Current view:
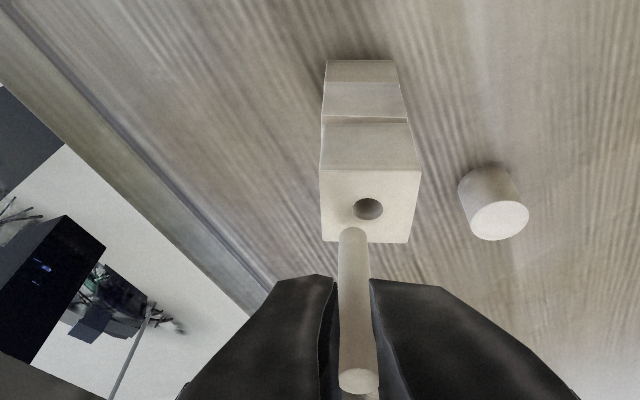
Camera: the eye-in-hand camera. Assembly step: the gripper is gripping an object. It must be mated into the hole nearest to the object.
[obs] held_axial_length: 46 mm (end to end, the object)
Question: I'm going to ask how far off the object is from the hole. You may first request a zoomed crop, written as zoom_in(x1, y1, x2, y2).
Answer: zoom_in(280, 170, 450, 340)
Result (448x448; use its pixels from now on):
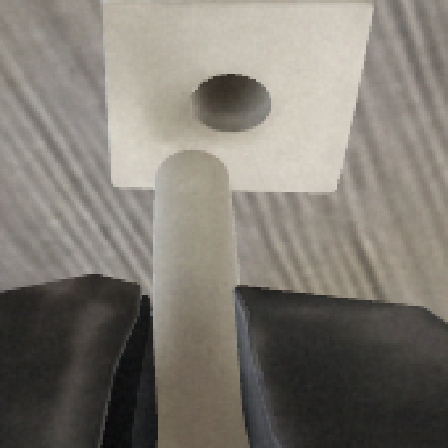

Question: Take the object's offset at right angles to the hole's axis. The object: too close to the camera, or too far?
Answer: Too far

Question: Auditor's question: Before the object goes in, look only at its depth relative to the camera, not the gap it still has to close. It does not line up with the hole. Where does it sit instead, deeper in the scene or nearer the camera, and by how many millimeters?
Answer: Deeper in the scene, 5.2 mm

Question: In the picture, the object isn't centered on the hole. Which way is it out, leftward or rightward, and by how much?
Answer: Leftward, 4.9 mm

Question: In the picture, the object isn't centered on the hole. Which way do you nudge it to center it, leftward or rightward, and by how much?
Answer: Rightward, 4.9 mm

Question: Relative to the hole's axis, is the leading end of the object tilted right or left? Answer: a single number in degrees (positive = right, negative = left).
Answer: -1.1

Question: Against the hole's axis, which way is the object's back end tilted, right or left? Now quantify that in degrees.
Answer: Right, 1.1°

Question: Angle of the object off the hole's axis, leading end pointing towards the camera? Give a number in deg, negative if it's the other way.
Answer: -11.2

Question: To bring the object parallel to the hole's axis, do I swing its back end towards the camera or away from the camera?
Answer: Away
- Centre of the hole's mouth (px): [231, 104]
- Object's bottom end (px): [192, 178]
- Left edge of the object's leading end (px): [154, 179]
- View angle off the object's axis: 36.6°
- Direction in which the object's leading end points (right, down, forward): [0.06, -0.51, 0.86]
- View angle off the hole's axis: 43.5°
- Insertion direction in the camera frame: [0.06, -0.67, 0.74]
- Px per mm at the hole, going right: 8.6
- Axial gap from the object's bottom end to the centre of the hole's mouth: 6.6 mm
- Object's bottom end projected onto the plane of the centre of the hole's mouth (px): [191, 137]
